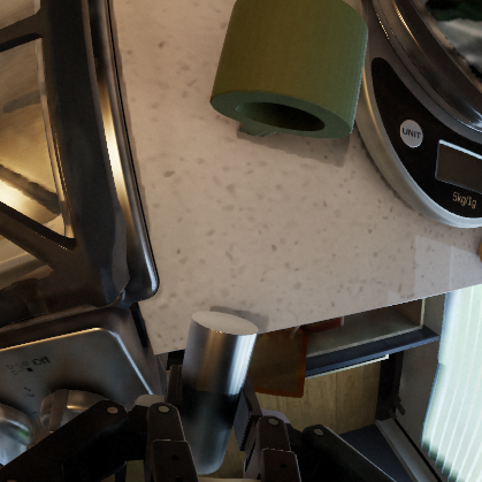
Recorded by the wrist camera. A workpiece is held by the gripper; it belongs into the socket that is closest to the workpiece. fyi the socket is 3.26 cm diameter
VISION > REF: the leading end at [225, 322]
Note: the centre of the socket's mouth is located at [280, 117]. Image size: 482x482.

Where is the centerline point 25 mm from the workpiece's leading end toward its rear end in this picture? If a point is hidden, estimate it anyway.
[214, 370]
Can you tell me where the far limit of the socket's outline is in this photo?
[277, 127]
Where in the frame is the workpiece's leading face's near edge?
[222, 332]
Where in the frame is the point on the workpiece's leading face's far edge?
[227, 313]
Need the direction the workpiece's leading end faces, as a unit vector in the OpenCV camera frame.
[0.22, -0.94, -0.26]
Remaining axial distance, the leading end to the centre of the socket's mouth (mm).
88.3 mm
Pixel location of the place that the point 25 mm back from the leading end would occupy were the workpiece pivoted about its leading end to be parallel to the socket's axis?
[216, 368]
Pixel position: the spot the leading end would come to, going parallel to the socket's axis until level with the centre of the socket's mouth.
[265, 123]
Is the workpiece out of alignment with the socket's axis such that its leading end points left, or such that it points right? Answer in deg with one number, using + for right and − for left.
2
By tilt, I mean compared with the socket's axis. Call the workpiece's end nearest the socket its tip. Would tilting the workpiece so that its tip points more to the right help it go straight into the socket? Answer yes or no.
no
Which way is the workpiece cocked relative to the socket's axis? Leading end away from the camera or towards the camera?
away
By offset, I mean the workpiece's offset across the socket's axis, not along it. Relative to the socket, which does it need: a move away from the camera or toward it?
toward
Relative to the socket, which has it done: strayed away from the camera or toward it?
away
